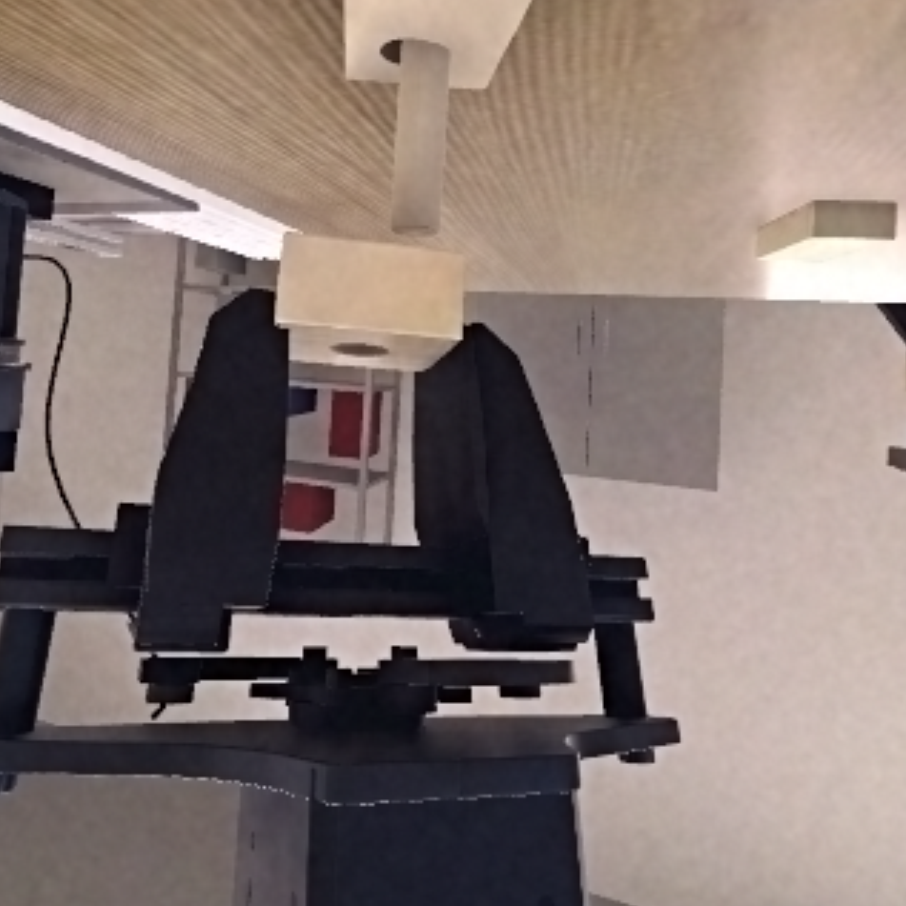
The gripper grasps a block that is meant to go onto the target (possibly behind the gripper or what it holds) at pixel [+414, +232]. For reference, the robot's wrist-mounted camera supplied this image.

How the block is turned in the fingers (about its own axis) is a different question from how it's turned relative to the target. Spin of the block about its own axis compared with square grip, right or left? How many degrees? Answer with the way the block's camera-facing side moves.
Left, 10 degrees
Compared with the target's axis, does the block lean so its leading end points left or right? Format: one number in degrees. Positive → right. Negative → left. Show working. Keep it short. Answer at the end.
Leading end at (364, 269)
10 mm back along its center line: (360, 322)
If it were straight, that would be at (360, 324)
The difference has a component of 0.1 px right
At about 5.61 px/mm, that's 0.1 / 5.61 = 0.0 mm
Its tail end leans asin(0.0 / 10) = 0° that way
Answer: 0
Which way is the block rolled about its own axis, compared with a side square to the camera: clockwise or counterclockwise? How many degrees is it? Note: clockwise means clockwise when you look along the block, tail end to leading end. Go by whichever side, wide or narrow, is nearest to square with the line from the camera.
Clockwise, 6 degrees
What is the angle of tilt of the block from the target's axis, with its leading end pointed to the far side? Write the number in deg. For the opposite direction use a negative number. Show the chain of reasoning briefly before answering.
If it were straight, the block would be seen about 83° from end-on
It's seen about 71° from end-on
Its tail end leans 83 - 71 = 12° to the near side, so its leading end points to the far side
Answer: 12
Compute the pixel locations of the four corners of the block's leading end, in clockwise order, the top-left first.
(281, 229), (468, 250), (428, 300), (279, 284)
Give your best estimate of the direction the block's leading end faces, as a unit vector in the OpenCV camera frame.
[0.06, -0.97, 0.25]
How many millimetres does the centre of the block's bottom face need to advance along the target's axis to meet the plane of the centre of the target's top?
7.6 mm
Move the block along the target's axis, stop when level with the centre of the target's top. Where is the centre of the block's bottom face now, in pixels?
(367, 227)
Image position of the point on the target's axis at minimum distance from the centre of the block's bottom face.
(412, 273)
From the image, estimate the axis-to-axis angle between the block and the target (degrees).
12 degrees
